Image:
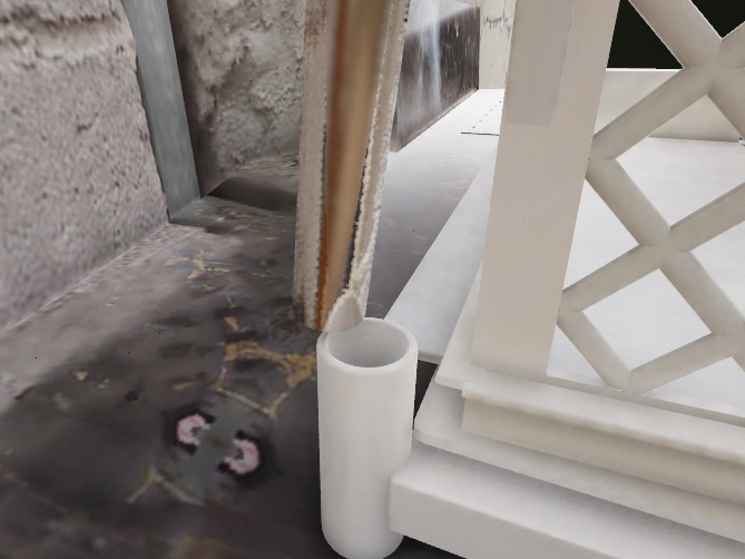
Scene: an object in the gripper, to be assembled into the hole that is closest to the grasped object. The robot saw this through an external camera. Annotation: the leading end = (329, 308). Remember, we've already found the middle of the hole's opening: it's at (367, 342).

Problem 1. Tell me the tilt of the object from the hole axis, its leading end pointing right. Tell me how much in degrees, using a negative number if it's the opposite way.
-5
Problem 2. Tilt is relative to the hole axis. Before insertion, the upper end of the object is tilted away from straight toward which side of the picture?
Right
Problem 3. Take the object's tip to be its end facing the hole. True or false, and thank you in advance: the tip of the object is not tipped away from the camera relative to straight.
False
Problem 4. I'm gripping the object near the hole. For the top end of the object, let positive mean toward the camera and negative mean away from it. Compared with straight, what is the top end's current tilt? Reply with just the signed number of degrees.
8
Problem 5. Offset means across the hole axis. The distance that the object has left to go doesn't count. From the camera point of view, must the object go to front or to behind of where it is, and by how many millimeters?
To front, 7.9 mm
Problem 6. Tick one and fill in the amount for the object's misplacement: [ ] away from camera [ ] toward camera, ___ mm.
Away from camera, 7.9 mm
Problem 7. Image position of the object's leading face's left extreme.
(292, 305)
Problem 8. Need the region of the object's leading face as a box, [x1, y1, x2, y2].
[292, 286, 365, 332]
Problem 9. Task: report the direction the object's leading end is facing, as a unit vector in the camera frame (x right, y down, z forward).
[-0.07, 0.84, 0.54]
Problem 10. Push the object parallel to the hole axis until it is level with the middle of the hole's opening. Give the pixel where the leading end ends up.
(329, 321)
